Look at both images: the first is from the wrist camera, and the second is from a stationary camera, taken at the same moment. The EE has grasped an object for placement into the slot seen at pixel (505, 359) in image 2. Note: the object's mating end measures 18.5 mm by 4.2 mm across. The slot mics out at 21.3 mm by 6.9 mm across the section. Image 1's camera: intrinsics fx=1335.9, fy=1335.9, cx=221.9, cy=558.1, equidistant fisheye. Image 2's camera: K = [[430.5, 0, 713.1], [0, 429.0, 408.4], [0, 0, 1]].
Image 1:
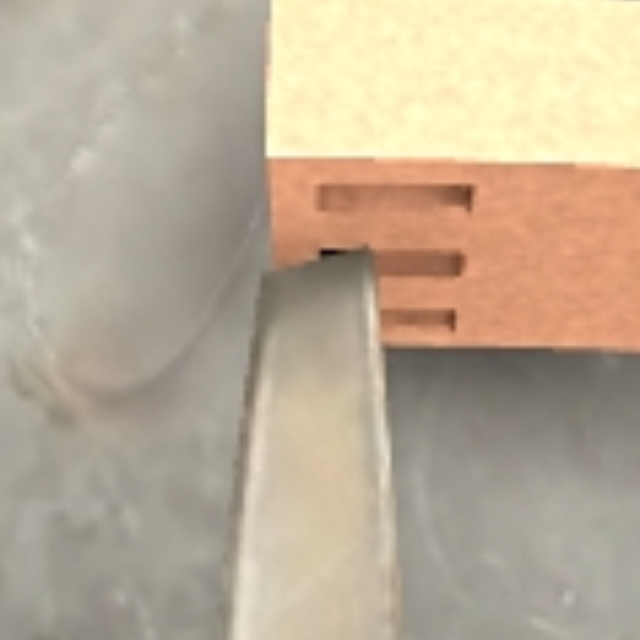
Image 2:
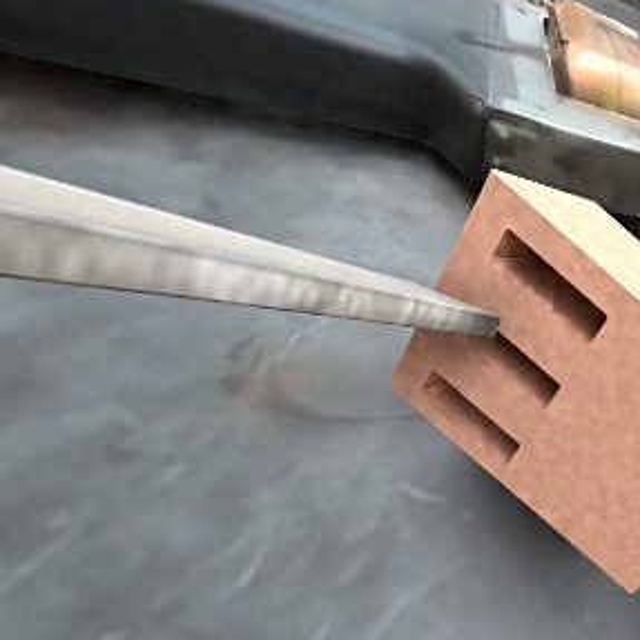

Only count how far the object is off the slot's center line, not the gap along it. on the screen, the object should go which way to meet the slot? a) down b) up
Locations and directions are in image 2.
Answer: a
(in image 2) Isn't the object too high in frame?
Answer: Yes
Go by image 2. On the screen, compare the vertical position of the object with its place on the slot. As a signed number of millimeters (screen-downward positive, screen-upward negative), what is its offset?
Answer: -9.5 mm
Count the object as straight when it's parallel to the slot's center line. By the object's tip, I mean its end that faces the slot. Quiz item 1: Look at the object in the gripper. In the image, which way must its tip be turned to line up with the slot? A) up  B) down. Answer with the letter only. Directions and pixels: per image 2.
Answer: A
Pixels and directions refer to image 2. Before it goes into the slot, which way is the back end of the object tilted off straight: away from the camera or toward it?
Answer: The back end is tilted 12° toward the camera.
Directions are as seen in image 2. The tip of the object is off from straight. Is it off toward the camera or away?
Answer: away
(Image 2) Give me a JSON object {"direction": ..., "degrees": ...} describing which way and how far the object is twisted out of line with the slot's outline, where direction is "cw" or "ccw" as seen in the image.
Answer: {"direction": "ccw", "degrees": 20}
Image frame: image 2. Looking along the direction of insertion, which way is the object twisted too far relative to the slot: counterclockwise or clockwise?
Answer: counterclockwise
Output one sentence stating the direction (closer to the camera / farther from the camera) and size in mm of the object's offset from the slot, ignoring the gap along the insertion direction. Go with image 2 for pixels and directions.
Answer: The object is 5.3 mm farther from the camera.
